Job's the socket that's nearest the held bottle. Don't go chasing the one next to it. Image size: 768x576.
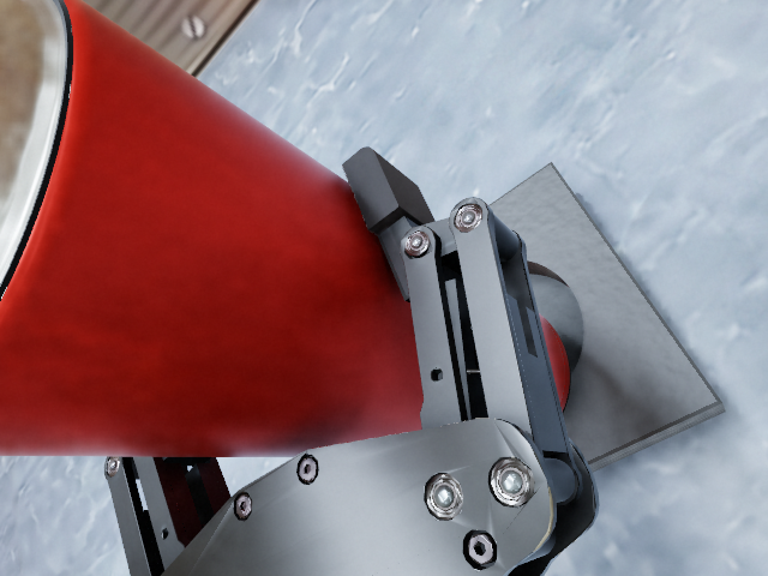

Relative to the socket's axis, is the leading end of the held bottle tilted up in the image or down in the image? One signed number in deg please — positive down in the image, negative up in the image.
-1
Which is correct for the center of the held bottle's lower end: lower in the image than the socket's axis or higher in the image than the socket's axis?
lower
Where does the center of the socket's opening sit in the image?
(503, 333)
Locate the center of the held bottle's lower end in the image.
(492, 376)
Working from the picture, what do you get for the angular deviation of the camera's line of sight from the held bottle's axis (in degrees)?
23°
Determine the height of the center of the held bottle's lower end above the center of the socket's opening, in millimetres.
3.0 mm
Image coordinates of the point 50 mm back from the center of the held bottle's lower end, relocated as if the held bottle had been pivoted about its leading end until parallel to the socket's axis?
(437, 355)
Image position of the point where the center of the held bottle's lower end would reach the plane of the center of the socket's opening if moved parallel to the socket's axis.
(494, 377)
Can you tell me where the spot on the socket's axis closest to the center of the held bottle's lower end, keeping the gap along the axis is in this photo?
(500, 331)
